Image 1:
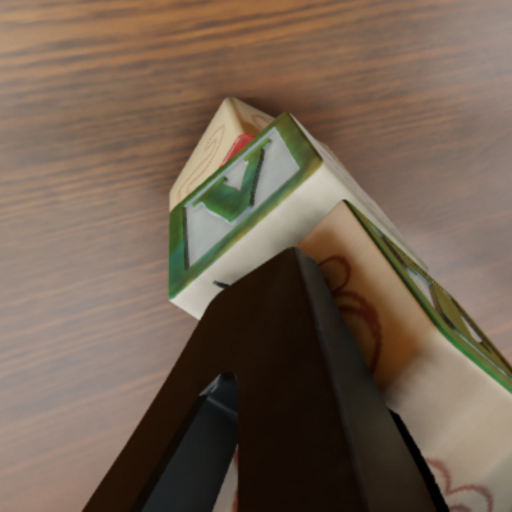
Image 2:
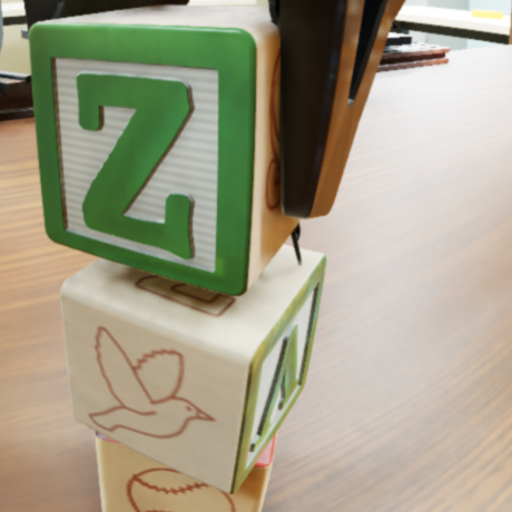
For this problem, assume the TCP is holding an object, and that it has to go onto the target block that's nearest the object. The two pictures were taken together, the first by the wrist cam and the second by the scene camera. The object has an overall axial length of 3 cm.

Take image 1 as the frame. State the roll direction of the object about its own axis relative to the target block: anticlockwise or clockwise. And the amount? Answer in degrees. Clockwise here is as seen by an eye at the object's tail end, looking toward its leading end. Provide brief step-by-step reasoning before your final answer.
Across its leading end, its midline runs from [258, 398] to [404, 251]
Matched to the target block, that would run from [255, 397] to [406, 253]
So it's rolled about 2° anticlockwise
So: anticlockwise, 2 degrees
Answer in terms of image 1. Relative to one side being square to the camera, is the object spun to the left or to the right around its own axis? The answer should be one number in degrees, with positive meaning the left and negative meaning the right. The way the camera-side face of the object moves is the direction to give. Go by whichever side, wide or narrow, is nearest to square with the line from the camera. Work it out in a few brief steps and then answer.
Across its leading end, its midline runs from [258, 398] to [404, 251]
Square to the camera, that would run from [235, 377] to [420, 276]
So it's rolled about 22° to the left
So: +22
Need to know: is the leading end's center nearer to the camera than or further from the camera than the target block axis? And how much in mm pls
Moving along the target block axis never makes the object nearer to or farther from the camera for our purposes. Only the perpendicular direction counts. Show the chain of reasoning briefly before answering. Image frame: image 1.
Image 1: leading end at [332, 324], target block at [314, 287]
Image 2: leading end at [190, 224], target block at [201, 269]
Let g be the gap along the axis, d the offset away from image 1's camera, and s the offset to the right in image 1
s ≈ 0.3 mm
In image 1 it looks 6.0 mm out along the axis: 0.6 g + 0.8 d = 6.0
In image 2 it looks 6.6 mm out along the axis: 0.86 g + 0.39 d - 0.33 s = 6.6
Solving: g = 6.7 mm, d = 2.5 mm
So: further, 2.5 mm
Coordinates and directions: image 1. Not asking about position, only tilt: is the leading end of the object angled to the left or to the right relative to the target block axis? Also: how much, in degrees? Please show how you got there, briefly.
Leading end at [332, 324]
10 mm back along its center line: [354, 370]
If it were straight, that would be at [353, 371]
The difference has a component of 1.2 px to the right
At about 7.87 px/mm, that's 1.2 / 7.87 = 0.2 mm
Its tail end leans asin(0.2 / 10) = 1° that way, so its leading end points to the left
So: left, 1 degree
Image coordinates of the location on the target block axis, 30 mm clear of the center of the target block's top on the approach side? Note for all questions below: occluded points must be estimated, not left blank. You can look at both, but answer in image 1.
[381, 444]
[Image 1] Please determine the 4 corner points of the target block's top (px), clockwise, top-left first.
[165, 302], [323, 161], [434, 275], [307, 395]
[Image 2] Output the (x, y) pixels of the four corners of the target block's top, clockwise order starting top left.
[56, 281], [166, 211], [329, 251], [254, 356]
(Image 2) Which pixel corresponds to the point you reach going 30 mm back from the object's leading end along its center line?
[188, 16]
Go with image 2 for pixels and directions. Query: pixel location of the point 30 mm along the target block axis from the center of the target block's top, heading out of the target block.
[205, 67]
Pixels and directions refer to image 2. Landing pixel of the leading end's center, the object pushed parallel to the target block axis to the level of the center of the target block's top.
[189, 263]
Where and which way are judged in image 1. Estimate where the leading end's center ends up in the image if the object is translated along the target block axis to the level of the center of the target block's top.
[321, 298]
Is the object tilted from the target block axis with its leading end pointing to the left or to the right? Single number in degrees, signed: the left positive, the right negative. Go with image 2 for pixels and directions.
-1
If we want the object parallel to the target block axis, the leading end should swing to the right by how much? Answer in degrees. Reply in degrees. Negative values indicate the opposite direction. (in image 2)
-1
